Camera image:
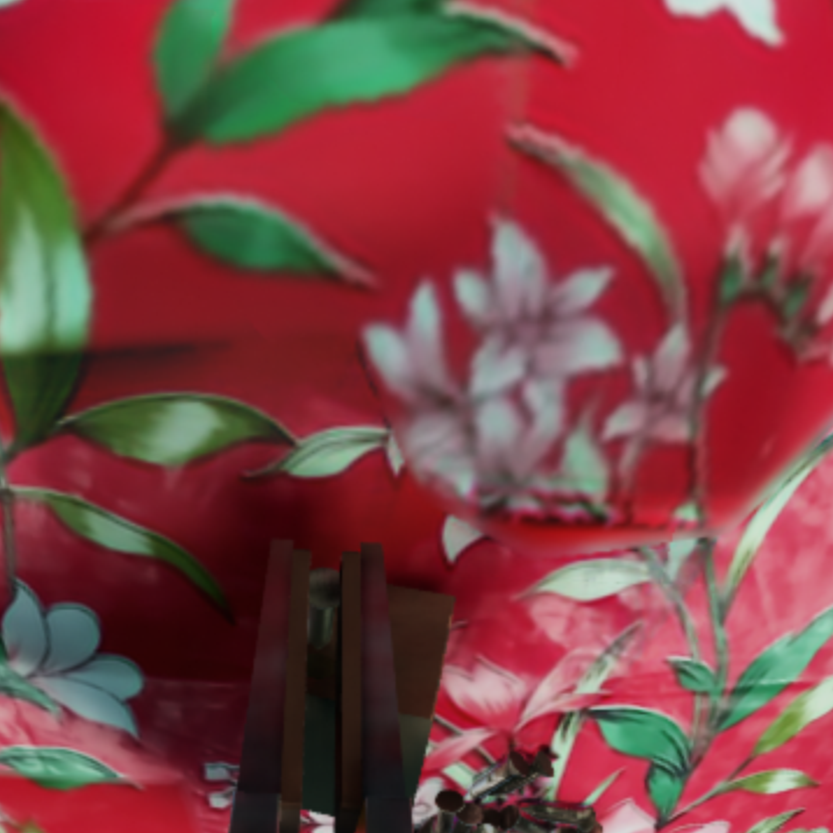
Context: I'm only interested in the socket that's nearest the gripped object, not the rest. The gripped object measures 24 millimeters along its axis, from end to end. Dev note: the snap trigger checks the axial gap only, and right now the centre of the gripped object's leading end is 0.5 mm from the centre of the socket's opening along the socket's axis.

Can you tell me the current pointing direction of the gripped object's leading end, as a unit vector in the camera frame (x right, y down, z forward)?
[-0.05, 0.73, 0.68]

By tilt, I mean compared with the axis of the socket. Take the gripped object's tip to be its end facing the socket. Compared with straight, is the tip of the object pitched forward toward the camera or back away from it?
The tip is pitched back away from the camera.

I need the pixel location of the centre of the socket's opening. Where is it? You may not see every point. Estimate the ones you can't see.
(317, 666)

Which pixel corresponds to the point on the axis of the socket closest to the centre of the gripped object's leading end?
(317, 664)

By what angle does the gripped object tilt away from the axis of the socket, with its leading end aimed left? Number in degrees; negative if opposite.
0

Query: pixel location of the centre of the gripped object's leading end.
(317, 648)

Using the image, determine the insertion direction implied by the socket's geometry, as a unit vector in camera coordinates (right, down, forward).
[-0.09, 0.95, 0.29]

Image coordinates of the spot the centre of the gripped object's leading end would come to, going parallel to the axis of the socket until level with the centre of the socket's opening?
(317, 650)

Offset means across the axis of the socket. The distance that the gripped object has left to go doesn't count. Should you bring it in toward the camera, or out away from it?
In toward the camera

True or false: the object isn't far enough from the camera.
False
